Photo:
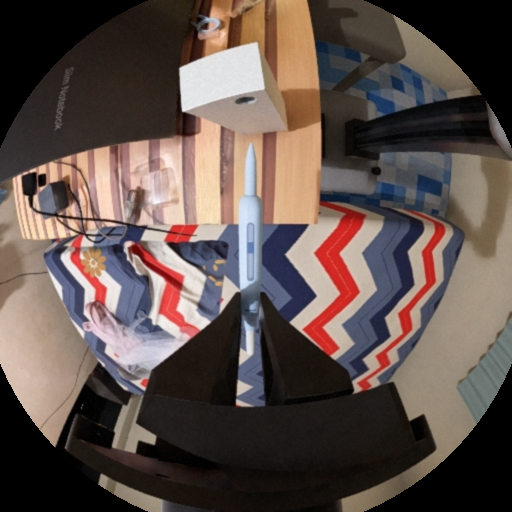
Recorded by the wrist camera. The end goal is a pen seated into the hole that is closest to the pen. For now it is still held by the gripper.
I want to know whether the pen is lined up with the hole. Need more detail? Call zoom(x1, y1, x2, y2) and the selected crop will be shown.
zoom(180, 80, 310, 210)
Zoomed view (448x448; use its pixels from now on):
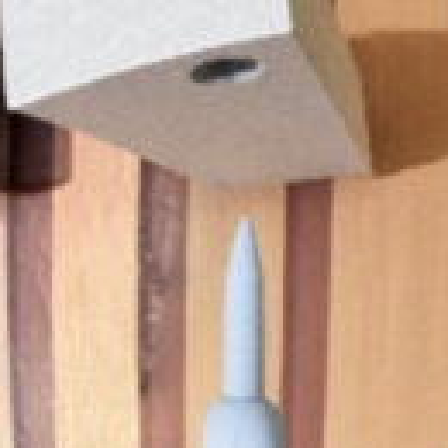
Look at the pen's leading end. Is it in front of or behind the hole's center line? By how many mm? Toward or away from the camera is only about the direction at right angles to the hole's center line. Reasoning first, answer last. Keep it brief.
Leading end at [245, 217], hole at [227, 71]
Gap along the axis ≈ 24.0 mm
Pushed straight in, it lands at [227, 70]
Its miss has a component of 0.6 px toward the viewer
Scale that way ≈ 2.33 px/mm
Offset = 0.6 / 2.33 = 0.3 mm
=> In front, 0.3 mm
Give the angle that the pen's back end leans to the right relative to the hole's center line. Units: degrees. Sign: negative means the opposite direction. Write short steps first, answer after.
Leading end at [245, 217]
30 mm back along its center line: [243, 417]
If it were straight, that would be at [268, 414]
The difference has a component of 24.4 px to the left
At about 6.77 px/mm, that's 24.4 / 6.77 = 3.6 mm
Its back end leans asin(3.6 / 30) = 7° that way, so its leading end points to the right
=> -7
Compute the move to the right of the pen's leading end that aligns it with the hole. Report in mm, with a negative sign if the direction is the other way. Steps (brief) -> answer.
Leading end at [245, 217], hole at [227, 71]
Gap along the axis ≈ 24.0 mm
Pushed straight in, it lands at [227, 70]
Its miss has a component of 0.8 px to the right
Scale that way ≈ 6.89 px/mm
Offset = 0.8 / 6.89 = 0.1 mm
=> -0.1
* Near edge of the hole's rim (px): [225, 57]
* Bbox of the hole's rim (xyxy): [188, 57, 265, 84]
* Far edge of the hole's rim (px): [228, 84]
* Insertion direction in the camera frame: [-0.11, -0.90, -0.41]
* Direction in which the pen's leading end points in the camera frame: [0.01, -0.94, -0.34]
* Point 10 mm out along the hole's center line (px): [234, 130]
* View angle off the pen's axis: 76°
